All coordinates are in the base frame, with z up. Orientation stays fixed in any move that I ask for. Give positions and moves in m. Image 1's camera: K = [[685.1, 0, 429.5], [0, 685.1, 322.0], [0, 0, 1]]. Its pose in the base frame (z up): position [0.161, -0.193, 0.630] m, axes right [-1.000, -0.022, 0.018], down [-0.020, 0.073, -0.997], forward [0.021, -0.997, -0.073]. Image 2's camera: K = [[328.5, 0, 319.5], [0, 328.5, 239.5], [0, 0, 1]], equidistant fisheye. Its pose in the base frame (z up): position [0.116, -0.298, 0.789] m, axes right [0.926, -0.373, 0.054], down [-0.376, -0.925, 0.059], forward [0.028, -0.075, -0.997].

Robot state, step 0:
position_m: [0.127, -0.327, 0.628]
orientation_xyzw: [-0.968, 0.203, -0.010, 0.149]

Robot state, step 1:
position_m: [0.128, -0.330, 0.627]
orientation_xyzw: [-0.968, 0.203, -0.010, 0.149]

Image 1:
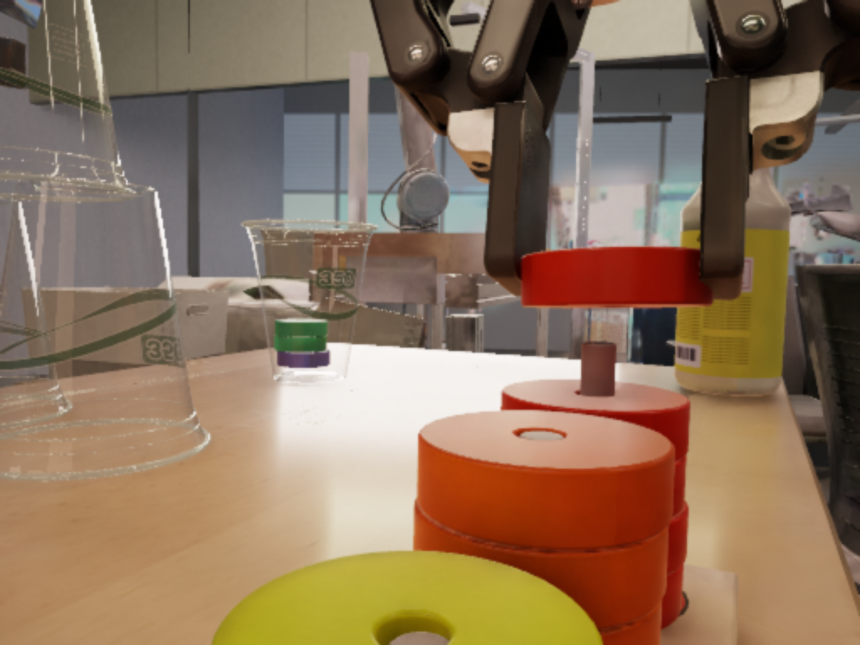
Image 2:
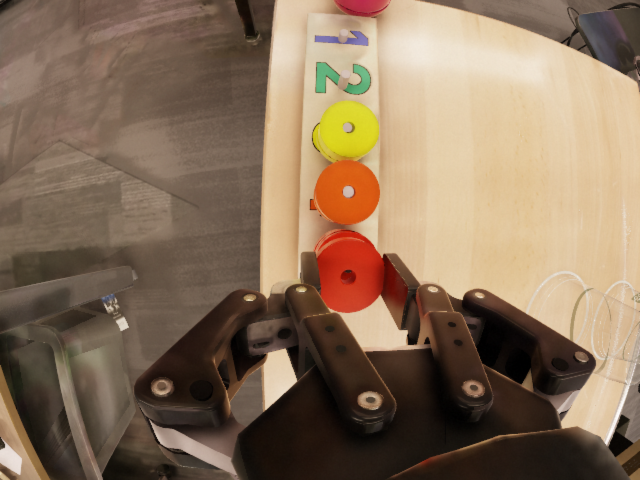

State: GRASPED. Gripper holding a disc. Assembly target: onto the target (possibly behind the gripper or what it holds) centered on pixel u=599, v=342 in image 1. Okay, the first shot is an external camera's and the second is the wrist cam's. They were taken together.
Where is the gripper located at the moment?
[0.128, -0.330, 0.627]
